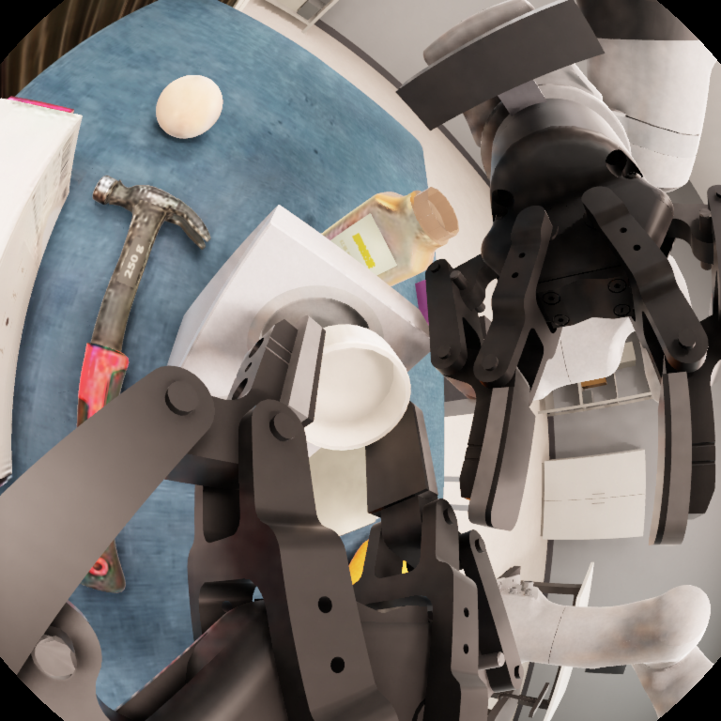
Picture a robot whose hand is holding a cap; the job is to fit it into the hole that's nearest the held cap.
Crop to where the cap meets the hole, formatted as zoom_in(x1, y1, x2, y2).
zoom_in(180, 190, 450, 460)
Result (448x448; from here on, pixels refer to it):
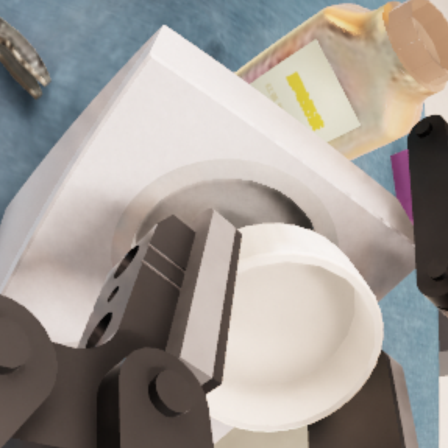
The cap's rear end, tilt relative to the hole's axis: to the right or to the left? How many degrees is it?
4 deg right
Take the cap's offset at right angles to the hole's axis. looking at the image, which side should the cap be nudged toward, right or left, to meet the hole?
left
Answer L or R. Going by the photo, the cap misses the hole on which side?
R
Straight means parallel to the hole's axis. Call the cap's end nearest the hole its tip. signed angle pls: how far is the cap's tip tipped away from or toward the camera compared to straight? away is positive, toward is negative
+11°
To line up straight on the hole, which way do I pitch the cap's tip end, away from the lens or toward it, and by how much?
Toward the lens, 11°
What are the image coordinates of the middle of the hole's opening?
[225, 263]
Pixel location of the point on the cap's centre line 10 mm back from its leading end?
[275, 336]
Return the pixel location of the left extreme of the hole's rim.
[132, 273]
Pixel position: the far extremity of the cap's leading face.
[275, 385]
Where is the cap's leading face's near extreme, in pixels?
[259, 221]
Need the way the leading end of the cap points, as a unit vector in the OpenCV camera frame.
[-0.20, -0.45, 0.87]
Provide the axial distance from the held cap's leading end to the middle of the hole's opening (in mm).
16.7
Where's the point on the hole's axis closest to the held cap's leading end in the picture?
[228, 311]
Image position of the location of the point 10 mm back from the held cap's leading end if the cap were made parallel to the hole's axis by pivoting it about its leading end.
[272, 344]
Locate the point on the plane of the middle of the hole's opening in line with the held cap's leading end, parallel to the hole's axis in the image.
[260, 264]
